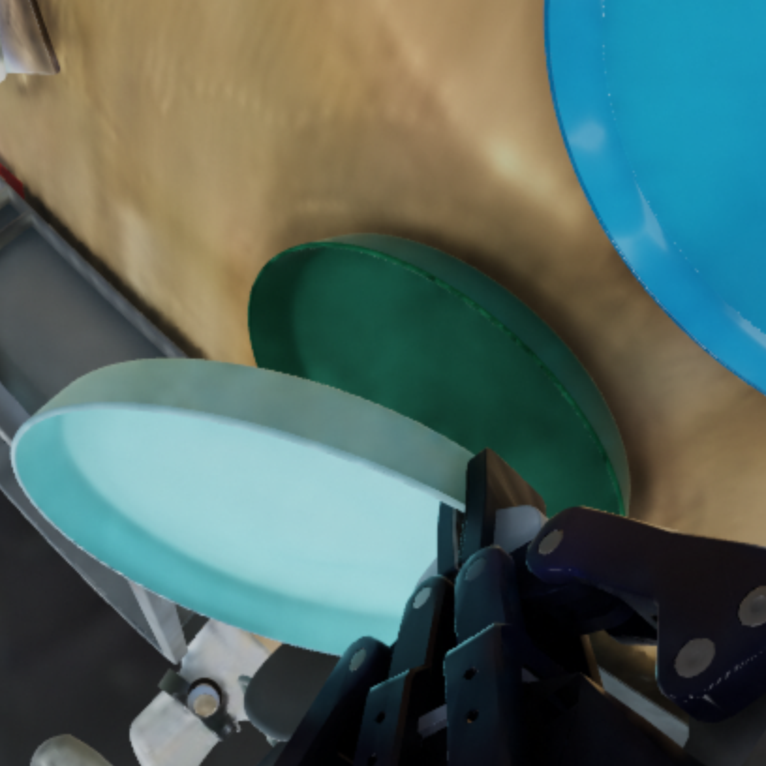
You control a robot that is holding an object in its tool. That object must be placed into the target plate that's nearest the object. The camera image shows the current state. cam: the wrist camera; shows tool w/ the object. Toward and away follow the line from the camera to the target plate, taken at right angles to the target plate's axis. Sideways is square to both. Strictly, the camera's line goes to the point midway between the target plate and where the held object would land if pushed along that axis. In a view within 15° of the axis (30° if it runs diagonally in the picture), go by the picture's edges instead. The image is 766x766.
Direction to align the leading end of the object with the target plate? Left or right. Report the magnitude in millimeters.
Right, 14.7 mm

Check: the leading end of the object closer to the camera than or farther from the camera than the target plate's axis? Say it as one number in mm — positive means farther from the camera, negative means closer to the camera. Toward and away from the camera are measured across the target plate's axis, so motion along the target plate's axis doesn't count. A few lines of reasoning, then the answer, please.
Leading end at (296, 514), target plate at (415, 444)
Gap along the axis ≈ 63.1 mm
Pushed straight in, it lands at (408, 394)
Its miss has a component of 32.5 px closer to the camera
Scale that way ≈ 1.26 px/mm
Offset = 32.5 / 1.26 = 25.8 mm
=> -25.8

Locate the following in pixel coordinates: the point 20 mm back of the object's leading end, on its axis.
(280, 569)

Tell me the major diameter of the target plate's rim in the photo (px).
452 px

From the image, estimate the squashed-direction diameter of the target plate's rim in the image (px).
223 px

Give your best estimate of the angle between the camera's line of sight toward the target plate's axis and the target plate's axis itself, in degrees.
62°

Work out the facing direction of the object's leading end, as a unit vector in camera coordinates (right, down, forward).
[0.15, -0.82, 0.55]

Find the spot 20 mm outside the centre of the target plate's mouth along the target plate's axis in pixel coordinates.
(384, 478)

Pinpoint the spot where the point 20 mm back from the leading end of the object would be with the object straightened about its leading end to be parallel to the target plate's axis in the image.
(257, 558)

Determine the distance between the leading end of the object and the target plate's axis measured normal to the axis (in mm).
29.6 mm
